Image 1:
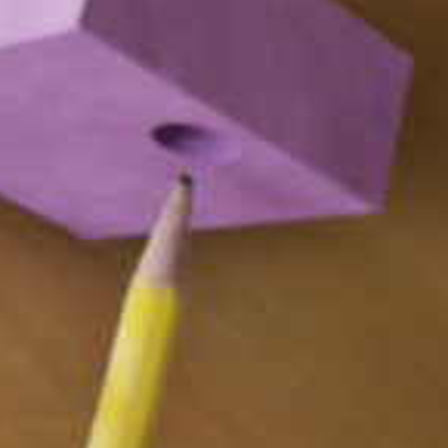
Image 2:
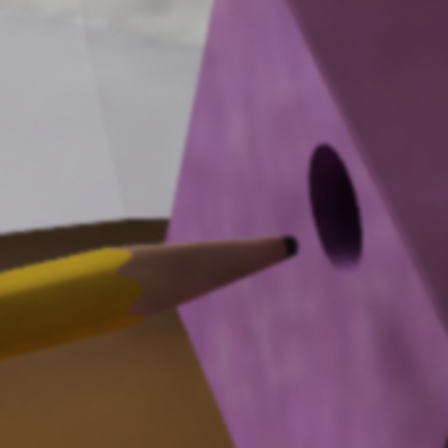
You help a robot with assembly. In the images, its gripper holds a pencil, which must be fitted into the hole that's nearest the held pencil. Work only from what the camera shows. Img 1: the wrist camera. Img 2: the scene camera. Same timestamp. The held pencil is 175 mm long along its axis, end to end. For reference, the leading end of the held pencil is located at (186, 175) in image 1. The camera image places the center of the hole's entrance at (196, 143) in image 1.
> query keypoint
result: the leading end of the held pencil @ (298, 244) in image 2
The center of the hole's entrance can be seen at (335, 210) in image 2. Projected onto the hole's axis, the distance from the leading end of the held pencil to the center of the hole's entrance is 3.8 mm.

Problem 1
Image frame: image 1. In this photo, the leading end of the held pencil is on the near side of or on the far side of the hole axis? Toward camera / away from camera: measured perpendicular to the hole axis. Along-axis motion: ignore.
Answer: Far side
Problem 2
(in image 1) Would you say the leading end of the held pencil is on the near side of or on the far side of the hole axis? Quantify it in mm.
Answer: Far side, 2.4 mm
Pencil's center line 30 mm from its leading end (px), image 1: (127, 393)
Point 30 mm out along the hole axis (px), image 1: (142, 362)
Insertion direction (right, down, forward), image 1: [0.20, -0.90, 0.39]
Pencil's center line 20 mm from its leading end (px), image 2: (86, 296)
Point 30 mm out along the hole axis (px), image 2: (15, 284)
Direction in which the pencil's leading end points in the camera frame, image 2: [0.91, -0.19, 0.37]
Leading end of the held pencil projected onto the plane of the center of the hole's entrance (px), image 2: (337, 235)
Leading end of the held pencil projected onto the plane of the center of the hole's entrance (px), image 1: (193, 148)
